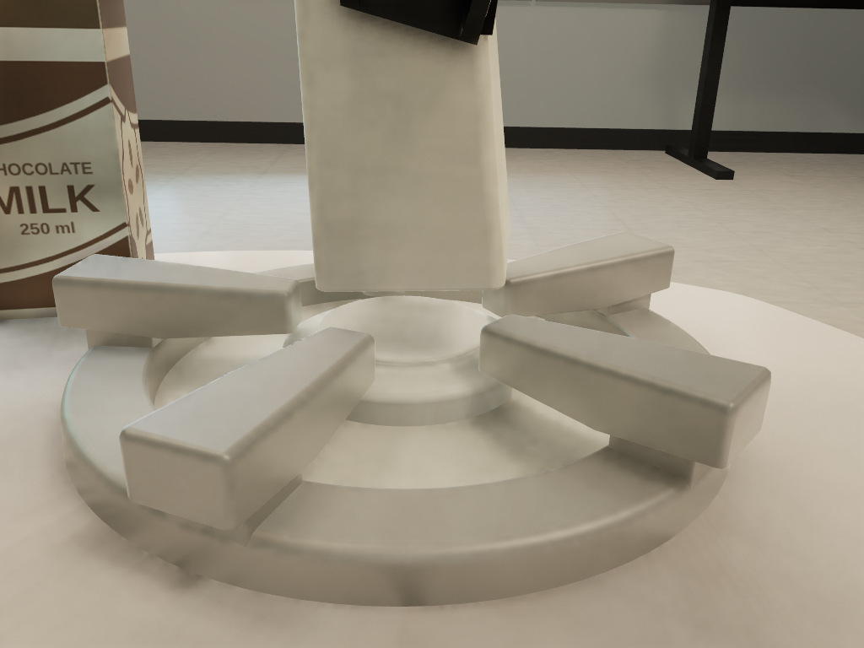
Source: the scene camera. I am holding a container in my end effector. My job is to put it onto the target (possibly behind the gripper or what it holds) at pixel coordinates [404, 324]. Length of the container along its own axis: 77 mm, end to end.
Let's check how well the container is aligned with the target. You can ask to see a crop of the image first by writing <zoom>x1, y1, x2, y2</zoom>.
<zoom>170, 20, 620, 470</zoom>
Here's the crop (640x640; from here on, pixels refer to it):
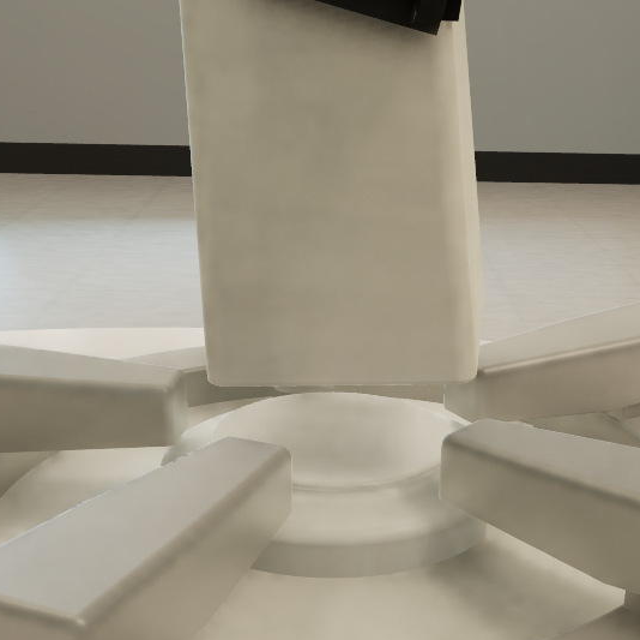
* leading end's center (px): [356, 338]
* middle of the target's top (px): [333, 432]
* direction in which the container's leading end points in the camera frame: [0.06, 0.90, 0.43]
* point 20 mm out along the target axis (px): [334, 299]
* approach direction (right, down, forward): [-0.02, 0.93, 0.37]
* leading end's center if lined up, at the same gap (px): [334, 336]
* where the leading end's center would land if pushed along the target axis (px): [355, 435]

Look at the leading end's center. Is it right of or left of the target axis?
right

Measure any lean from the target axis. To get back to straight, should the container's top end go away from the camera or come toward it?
Away

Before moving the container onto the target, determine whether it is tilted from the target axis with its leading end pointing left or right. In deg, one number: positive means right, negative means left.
5

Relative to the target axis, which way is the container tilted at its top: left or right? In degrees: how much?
5 deg left

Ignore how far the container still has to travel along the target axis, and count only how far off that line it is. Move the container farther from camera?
Yes

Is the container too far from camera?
No
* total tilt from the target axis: 6 deg
